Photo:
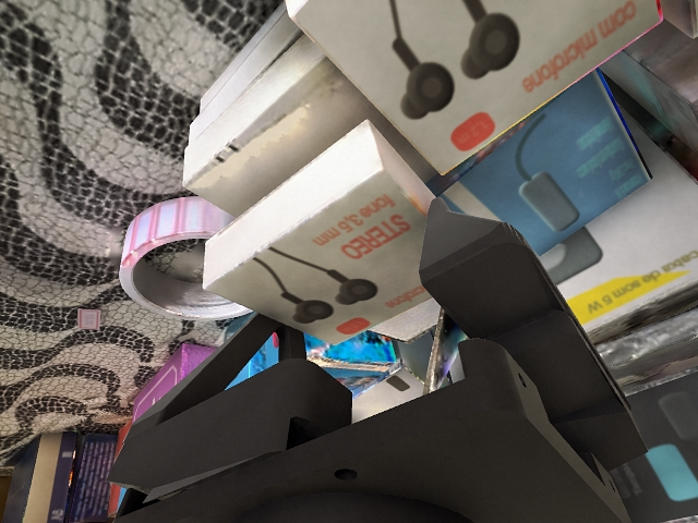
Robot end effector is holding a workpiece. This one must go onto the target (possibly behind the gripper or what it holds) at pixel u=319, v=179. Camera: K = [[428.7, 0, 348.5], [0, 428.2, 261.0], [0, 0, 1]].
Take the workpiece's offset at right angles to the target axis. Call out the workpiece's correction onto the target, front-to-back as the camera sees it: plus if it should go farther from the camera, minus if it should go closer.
-15 mm
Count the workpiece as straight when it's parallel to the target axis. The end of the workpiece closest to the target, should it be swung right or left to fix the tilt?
It should be swung left.
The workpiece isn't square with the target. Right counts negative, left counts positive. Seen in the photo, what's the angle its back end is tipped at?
2°
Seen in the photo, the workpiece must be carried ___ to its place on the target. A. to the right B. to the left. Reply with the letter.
B
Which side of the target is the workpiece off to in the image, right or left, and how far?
Right, 4 mm
